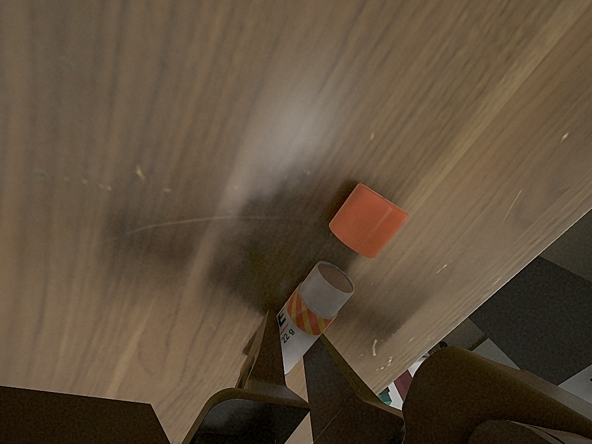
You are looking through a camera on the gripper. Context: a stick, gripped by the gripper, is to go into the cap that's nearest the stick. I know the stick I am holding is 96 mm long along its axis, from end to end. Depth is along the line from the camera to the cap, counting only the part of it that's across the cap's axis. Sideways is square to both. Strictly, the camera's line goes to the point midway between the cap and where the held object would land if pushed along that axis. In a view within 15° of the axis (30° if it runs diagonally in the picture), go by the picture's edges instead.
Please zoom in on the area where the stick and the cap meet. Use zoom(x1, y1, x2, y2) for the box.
zoom(230, 180, 430, 380)
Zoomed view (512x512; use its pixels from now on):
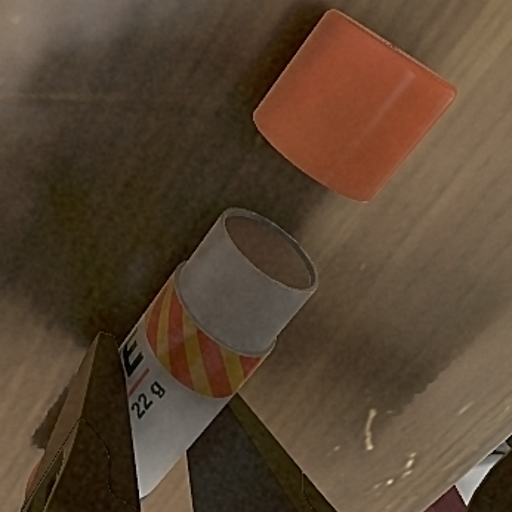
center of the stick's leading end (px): [270, 247]
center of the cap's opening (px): [311, 153]
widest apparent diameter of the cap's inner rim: 135 px
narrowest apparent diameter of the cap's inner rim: 32 px
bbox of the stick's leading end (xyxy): [221, 207, 319, 292]
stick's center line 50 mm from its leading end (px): [154, 395]
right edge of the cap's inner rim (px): [368, 195]
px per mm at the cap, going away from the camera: 1.3
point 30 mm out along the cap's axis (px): [227, 263]
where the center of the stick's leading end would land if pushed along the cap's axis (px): [336, 164]
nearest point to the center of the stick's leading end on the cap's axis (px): [245, 239]

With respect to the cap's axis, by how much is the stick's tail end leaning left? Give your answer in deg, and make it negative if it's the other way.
-1

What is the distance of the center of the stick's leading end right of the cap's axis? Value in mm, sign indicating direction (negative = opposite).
5

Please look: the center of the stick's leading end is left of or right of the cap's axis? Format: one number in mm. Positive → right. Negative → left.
5

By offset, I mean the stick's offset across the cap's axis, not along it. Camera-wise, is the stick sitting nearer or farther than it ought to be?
farther
